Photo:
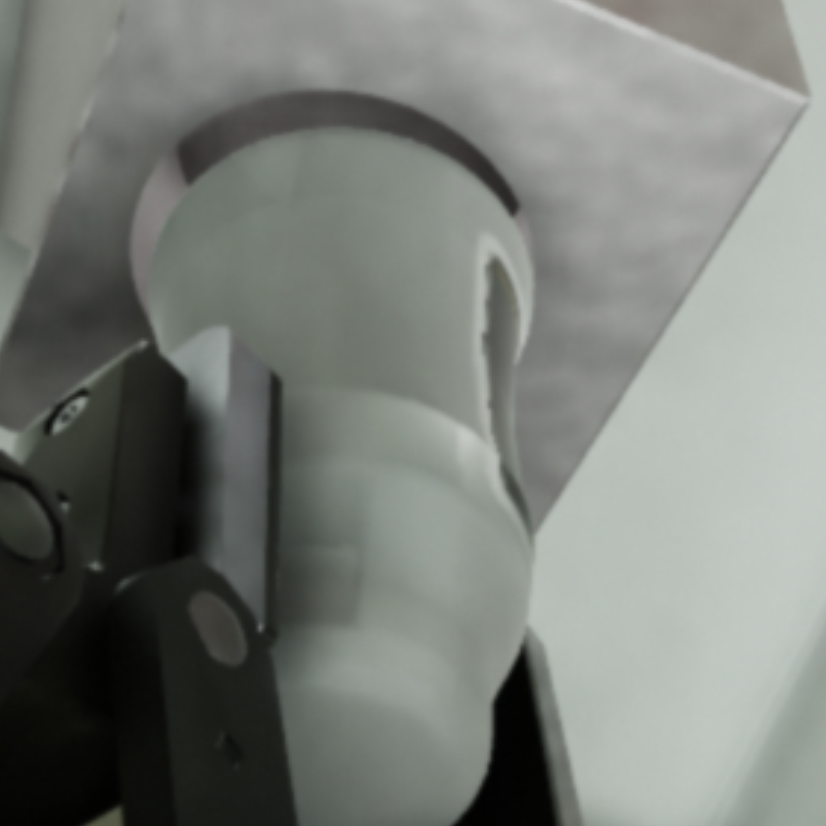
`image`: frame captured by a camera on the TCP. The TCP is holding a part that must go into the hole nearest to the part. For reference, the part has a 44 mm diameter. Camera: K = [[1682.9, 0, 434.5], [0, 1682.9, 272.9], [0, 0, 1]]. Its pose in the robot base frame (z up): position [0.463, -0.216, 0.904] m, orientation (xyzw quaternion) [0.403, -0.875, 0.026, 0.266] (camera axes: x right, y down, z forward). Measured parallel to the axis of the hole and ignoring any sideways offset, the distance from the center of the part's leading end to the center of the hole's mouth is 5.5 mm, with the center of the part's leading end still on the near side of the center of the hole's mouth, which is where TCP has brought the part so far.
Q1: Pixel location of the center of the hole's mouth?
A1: (332, 270)
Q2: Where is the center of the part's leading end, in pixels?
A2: (341, 291)
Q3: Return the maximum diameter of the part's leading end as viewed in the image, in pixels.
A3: 381
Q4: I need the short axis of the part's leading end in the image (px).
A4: 313
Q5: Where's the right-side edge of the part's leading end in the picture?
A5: (527, 316)
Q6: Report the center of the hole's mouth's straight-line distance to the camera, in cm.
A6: 20.0 cm
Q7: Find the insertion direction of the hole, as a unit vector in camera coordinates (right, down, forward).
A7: [0.05, -0.55, 0.83]
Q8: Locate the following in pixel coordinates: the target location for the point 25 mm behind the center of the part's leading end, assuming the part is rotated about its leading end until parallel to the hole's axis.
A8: (319, 426)
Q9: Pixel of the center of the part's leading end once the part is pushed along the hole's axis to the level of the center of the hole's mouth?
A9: (345, 265)
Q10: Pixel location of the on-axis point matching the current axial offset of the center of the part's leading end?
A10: (327, 296)
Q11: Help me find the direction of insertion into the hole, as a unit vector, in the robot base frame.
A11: [0.00, -0.62, -0.79]
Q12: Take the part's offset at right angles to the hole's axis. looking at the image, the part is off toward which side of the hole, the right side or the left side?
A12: the right side
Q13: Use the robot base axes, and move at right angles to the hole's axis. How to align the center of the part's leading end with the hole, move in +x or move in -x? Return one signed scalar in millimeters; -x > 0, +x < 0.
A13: -0.2
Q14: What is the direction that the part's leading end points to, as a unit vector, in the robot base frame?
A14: [0.04, -0.58, -0.82]
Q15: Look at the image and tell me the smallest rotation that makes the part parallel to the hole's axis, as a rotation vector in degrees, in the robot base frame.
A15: [-3, 2, -1]
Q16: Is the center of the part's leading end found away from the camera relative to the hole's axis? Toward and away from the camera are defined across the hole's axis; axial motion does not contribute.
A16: No
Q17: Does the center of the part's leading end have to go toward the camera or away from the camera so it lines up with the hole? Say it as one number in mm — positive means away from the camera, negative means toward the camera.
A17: 1.1
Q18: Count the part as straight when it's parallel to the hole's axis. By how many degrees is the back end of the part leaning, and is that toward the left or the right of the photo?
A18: 4°, toward the right.
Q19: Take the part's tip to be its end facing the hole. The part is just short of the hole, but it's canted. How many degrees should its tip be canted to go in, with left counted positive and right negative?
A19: -4°
